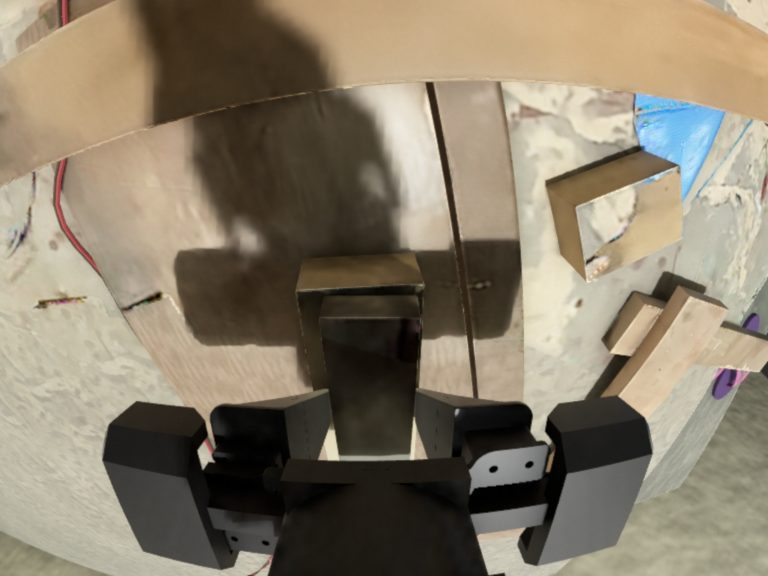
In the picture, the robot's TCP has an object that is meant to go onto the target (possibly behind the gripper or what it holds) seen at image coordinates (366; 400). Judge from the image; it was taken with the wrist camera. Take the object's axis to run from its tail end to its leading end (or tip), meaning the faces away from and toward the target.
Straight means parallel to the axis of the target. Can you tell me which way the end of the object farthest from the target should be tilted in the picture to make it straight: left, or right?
Right
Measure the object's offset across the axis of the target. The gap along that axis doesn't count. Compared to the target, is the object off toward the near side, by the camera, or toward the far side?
Toward the near side, 18.1 mm.
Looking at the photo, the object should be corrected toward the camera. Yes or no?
No
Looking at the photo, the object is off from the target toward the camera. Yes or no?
Yes
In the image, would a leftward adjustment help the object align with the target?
Yes
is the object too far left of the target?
no
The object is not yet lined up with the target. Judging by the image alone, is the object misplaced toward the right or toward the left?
Toward the right
